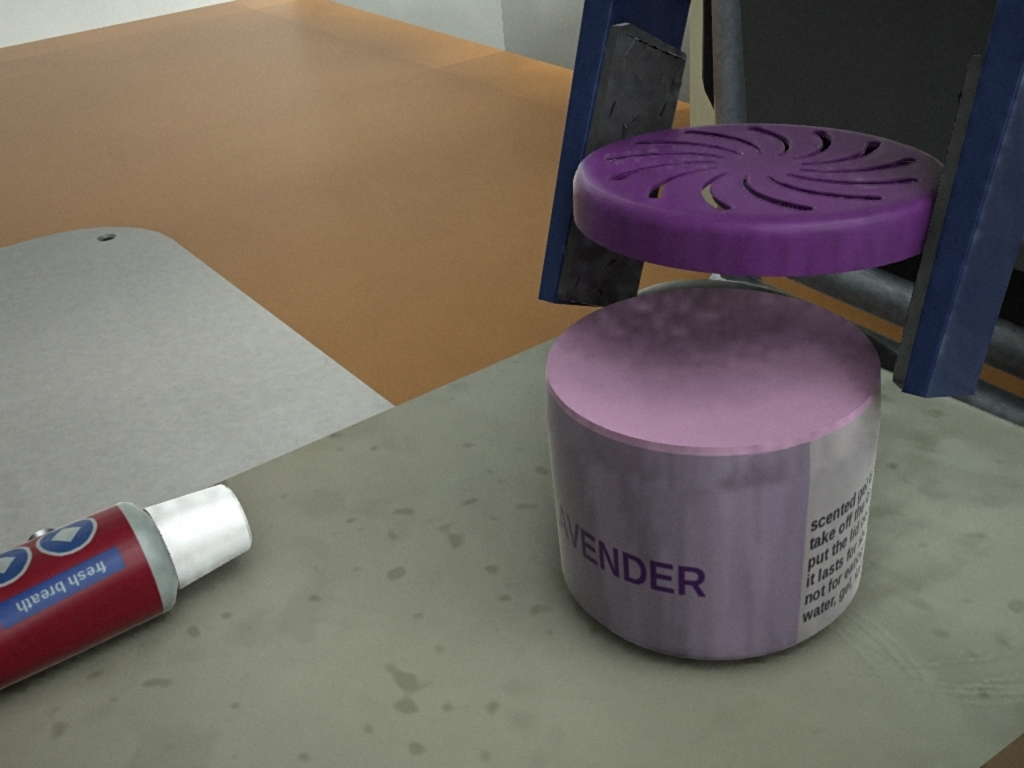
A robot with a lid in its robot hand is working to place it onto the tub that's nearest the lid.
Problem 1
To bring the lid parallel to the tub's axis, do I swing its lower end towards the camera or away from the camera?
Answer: away
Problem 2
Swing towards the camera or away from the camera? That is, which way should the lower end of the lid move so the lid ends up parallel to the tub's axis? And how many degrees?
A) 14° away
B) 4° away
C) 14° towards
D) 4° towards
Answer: B
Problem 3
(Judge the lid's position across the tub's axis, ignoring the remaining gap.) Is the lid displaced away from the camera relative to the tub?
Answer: Yes
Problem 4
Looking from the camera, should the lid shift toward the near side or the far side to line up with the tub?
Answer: Near side
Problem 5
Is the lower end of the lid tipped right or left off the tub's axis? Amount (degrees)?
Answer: left, 2°
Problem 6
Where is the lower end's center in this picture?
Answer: [756, 212]
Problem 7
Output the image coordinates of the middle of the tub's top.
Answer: [709, 358]
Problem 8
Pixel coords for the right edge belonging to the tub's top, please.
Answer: [881, 360]
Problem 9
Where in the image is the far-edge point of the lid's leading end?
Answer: [754, 163]
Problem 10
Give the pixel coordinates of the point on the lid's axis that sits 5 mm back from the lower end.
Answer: [757, 183]
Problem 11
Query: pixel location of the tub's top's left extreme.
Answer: [546, 356]
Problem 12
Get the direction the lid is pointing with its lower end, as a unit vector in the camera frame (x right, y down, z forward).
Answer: [0.04, 0.90, 0.43]
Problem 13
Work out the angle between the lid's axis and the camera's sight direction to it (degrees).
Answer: 72°
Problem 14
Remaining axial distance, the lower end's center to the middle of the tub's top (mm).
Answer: 22.0 mm
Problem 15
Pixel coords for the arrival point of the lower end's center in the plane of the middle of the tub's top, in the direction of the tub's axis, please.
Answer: [753, 326]
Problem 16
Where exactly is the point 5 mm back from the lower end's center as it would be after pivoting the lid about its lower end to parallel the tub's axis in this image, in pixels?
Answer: [756, 184]
